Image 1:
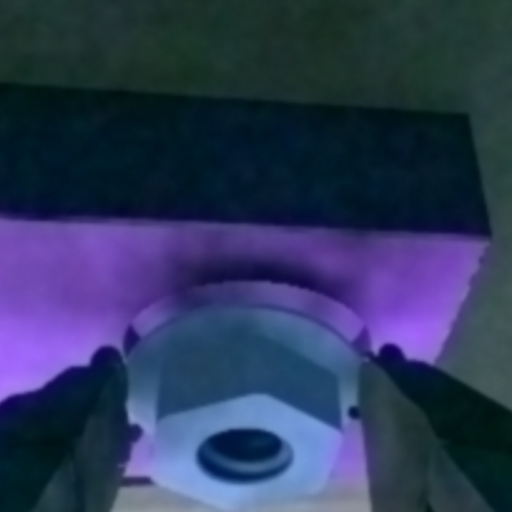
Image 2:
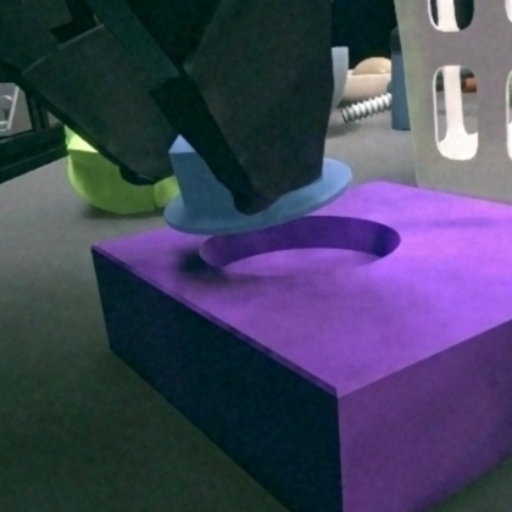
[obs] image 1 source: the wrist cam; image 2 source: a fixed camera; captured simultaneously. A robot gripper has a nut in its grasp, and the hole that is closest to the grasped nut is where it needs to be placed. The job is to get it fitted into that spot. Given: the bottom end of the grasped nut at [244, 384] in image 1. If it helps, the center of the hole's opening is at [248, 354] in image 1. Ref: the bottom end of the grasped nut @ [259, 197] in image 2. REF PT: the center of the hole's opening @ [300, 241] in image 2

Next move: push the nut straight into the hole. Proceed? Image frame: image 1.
No. Swing the nut's back end 10 deg to the far side, pivoting on its leading end. Move the nut 8.9 mm to the far side. Then slide it straight in.

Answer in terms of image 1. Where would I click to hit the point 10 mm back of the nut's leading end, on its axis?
[244, 442]

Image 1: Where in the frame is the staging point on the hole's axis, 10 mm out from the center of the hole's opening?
[248, 411]

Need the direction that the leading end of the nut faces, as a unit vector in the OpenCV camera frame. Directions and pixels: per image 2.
[0.19, 0.87, 0.46]

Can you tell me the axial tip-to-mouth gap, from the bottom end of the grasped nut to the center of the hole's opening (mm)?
10.5

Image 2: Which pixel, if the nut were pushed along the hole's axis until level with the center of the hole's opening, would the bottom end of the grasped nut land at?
[264, 253]

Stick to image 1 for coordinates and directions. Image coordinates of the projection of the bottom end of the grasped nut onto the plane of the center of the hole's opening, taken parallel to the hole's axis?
[245, 322]
